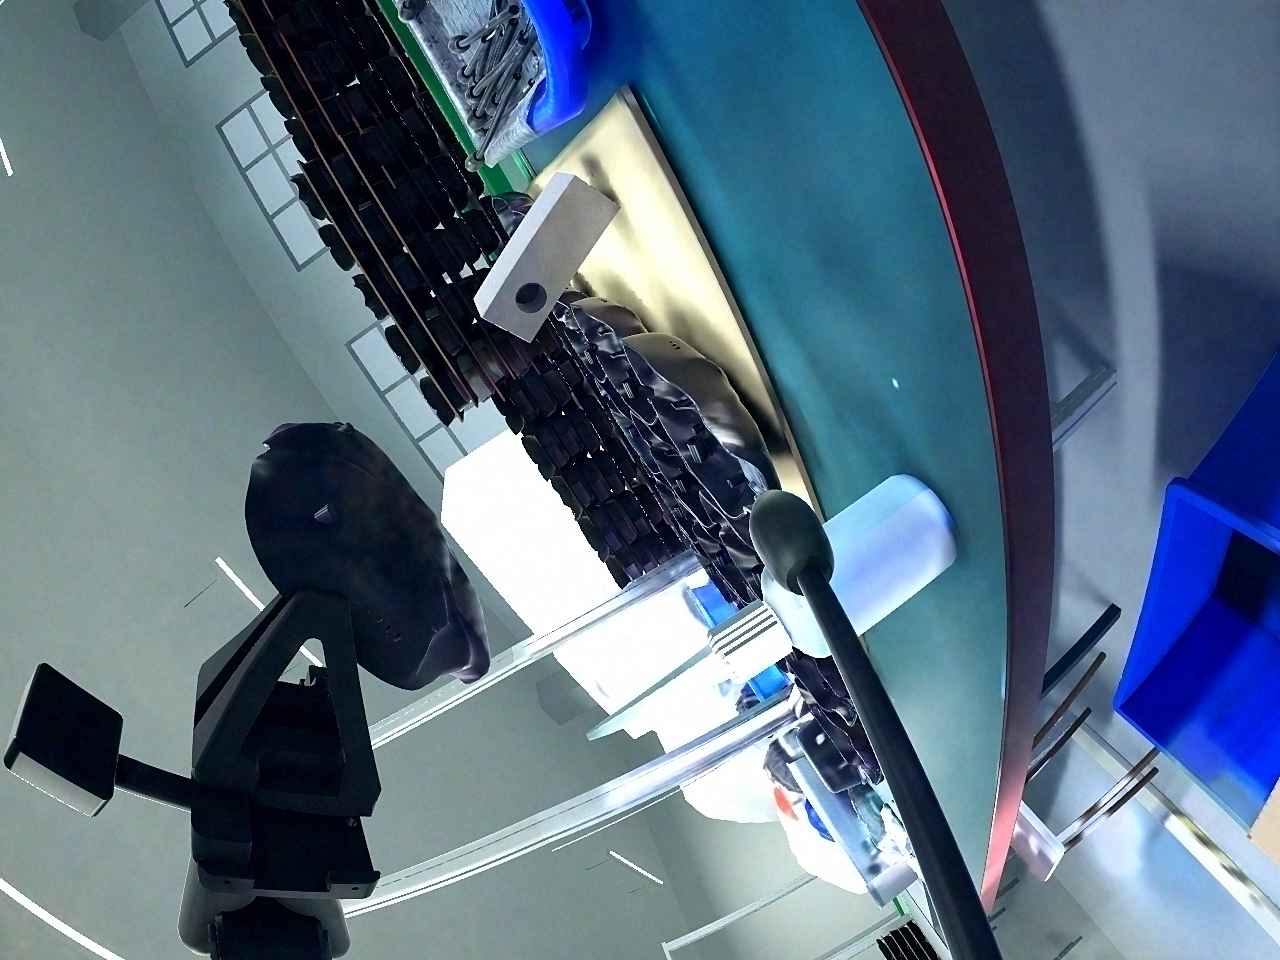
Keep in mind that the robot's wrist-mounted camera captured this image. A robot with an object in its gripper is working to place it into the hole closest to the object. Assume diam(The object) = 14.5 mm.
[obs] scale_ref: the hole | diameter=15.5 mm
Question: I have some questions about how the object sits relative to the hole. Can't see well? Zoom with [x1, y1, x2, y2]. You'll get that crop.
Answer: [340, 170, 950, 780]
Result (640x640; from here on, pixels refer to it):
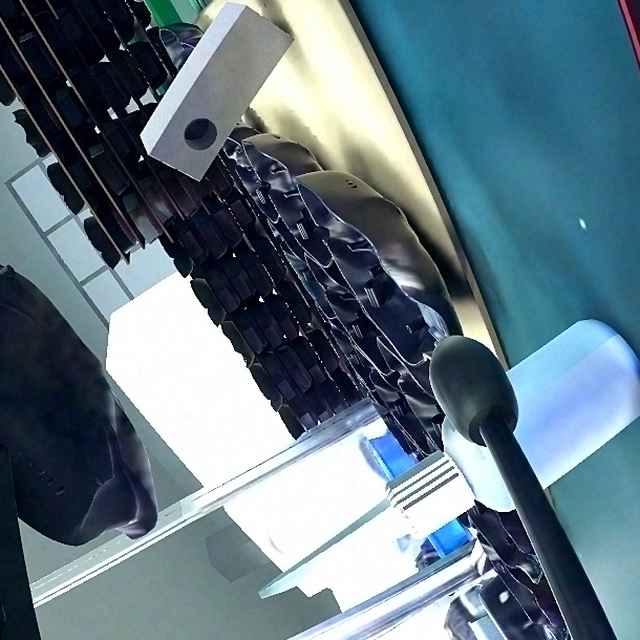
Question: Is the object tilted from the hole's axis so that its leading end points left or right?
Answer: Right
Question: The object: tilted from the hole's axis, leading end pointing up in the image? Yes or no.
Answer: No
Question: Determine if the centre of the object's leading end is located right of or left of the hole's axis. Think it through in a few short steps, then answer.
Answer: Leading end at (453, 354), hole at (200, 134)
Gap along the axis ≈ 182.5 mm
Pushed straight in, it lands at (234, 131)
Its miss has a component of 34.3 px right
Scale that way ≈ 2.11 px/mm
Offset = 34.3 / 2.11 = 16.3 mm
Answer: Right
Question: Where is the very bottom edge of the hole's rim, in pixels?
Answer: (201, 150)
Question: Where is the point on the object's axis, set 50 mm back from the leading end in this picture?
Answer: (530, 514)
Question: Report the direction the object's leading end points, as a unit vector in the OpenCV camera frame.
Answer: [-0.03, -0.42, 0.91]
